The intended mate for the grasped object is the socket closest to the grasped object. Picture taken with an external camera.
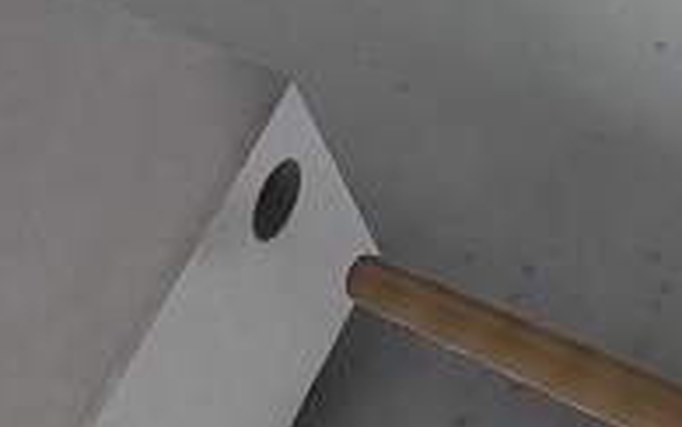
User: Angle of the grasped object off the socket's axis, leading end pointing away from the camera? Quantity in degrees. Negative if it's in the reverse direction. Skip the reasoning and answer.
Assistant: 0
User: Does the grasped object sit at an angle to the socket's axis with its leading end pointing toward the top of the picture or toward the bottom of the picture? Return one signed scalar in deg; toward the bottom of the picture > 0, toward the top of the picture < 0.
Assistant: -1
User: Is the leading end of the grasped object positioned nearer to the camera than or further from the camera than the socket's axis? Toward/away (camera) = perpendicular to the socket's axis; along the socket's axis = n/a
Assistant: Further
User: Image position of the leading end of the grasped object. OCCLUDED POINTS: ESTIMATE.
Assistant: (353, 273)
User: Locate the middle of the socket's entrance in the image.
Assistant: (277, 200)
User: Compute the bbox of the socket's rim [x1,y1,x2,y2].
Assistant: [253, 161, 299, 240]
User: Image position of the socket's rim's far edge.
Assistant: (293, 208)
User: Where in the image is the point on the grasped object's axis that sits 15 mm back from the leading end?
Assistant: (516, 345)
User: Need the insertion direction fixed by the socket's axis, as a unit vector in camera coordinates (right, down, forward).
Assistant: [-0.91, -0.39, 0.16]
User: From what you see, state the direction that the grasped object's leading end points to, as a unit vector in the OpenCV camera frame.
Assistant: [-0.90, -0.40, 0.16]
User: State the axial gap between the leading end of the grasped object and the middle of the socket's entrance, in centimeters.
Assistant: 0.64
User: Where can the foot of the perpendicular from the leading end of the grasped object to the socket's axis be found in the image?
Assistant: (348, 230)
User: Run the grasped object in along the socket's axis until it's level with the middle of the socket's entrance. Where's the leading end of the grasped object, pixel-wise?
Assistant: (285, 244)
